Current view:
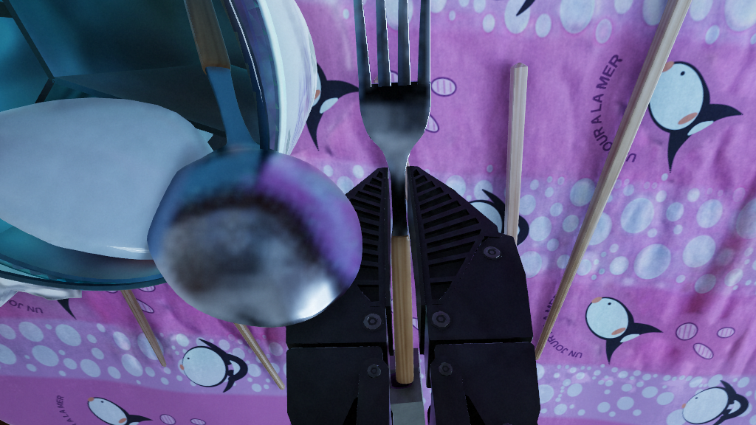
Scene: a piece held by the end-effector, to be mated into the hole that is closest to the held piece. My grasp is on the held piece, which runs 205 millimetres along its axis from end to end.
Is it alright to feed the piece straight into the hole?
Not yet. Tilt the piece's tail end 4.3° left and 4.8° to the near side, pivoting on its leading end. Shift the piece 2.8 mm left and 0.6 mm to the far side. Then slide it straight in.
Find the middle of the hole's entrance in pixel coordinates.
(400, 380)
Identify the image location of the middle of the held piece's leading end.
(404, 380)
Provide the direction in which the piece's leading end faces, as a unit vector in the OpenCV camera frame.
[0.06, 0.84, 0.54]
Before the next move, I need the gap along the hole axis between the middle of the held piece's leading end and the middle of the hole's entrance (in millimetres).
0.5 mm
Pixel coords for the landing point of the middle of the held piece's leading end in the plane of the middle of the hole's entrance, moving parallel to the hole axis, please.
(404, 380)
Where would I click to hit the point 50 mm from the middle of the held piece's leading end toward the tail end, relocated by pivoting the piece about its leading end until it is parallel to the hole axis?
(396, 330)
